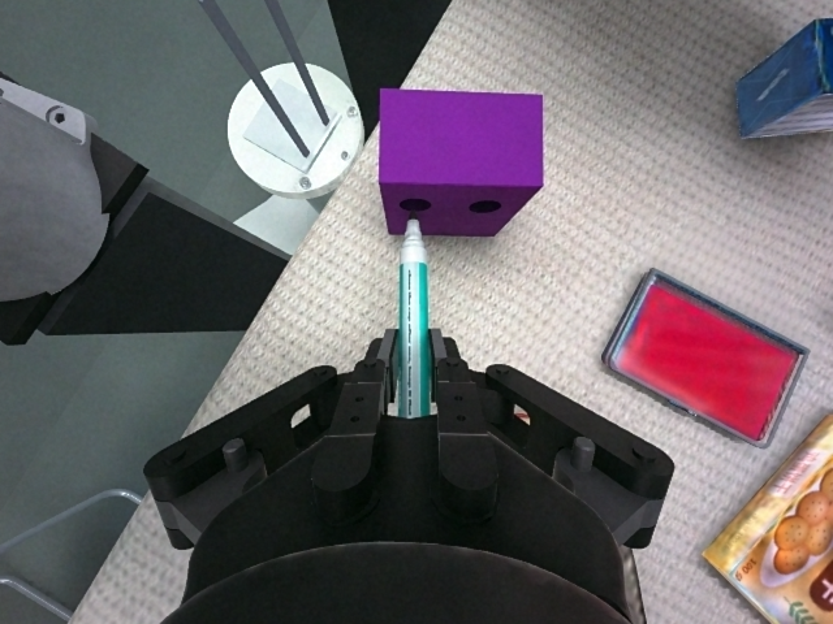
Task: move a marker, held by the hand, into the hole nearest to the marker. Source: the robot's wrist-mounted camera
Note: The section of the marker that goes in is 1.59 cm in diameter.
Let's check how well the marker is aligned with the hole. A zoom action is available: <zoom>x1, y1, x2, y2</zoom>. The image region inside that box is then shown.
<zoom>330, 170, 470, 310</zoom>
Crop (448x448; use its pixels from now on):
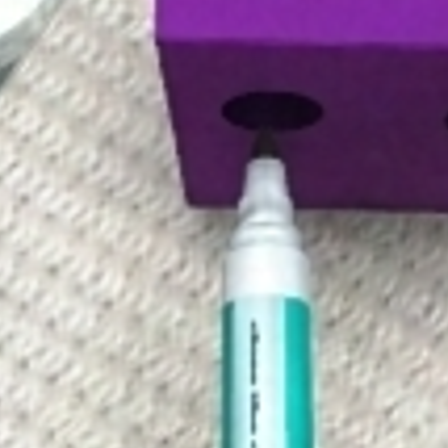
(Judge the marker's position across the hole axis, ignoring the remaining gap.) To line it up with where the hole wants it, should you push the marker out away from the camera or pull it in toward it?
Pull in
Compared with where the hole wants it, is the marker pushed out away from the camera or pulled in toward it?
Pushed out
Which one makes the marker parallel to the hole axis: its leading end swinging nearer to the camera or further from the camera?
nearer
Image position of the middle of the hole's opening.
(272, 112)
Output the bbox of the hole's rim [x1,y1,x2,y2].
[220, 90, 324, 132]
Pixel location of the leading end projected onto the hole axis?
(272, 121)
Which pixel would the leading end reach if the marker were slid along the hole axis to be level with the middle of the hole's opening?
(265, 121)
